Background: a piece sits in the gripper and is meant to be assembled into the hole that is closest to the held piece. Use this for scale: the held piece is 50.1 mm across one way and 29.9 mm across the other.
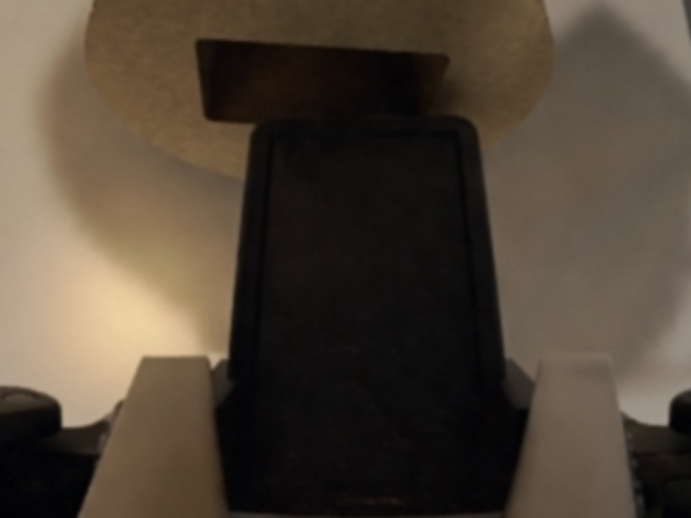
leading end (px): (364, 150)
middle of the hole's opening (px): (318, 91)
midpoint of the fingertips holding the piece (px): (367, 407)
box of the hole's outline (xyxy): [194, 37, 452, 133]
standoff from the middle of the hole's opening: 10.7 mm
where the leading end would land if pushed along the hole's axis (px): (363, 112)

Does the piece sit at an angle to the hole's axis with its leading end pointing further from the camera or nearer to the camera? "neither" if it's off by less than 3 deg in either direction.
further

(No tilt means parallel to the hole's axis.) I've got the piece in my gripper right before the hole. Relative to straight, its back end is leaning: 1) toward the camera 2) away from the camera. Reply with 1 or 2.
1

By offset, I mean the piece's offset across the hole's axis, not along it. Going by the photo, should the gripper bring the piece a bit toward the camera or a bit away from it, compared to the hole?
A bit toward the camera, 9.6 mm.

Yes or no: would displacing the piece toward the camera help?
Yes

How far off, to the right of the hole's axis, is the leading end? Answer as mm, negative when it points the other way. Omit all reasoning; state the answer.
10.9

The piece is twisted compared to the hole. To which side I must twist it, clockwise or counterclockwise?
Clockwise

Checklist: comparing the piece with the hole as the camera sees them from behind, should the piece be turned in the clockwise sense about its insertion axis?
Yes
